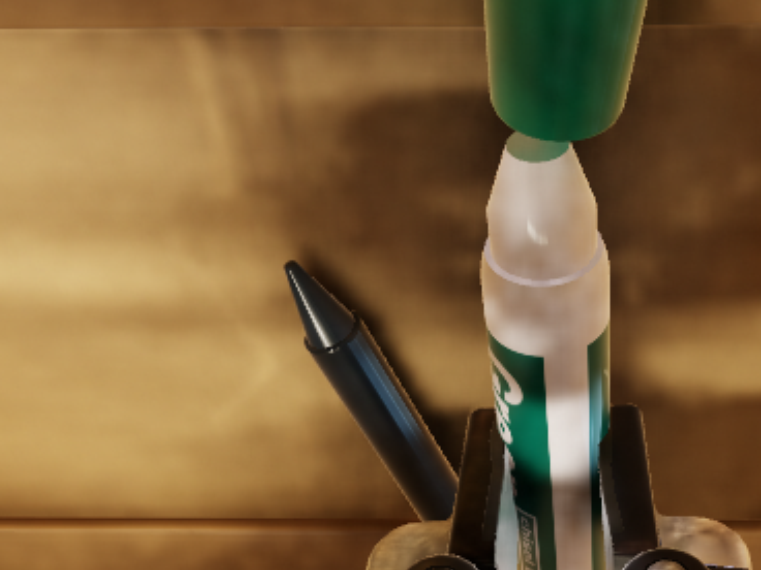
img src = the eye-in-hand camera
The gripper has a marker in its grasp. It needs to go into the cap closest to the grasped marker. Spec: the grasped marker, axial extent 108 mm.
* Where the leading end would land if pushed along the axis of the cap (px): (539,108)

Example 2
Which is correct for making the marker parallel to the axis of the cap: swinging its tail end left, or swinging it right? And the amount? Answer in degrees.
Left, 6 degrees

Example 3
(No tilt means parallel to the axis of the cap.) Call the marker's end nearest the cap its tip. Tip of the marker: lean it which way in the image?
Right
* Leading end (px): (537,143)
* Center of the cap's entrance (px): (557,100)
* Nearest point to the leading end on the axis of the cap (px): (554,136)

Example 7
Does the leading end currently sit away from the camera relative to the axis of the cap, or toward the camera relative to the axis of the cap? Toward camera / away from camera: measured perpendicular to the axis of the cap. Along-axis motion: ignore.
Toward
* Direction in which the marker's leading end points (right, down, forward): [-0.05, -0.71, -0.70]

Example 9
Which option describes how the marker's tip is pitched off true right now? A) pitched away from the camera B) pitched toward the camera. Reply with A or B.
A
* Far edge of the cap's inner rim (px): (559,64)
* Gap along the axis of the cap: 5 mm
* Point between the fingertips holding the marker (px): (556,451)
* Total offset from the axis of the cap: 3 mm
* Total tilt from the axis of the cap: 8 degrees
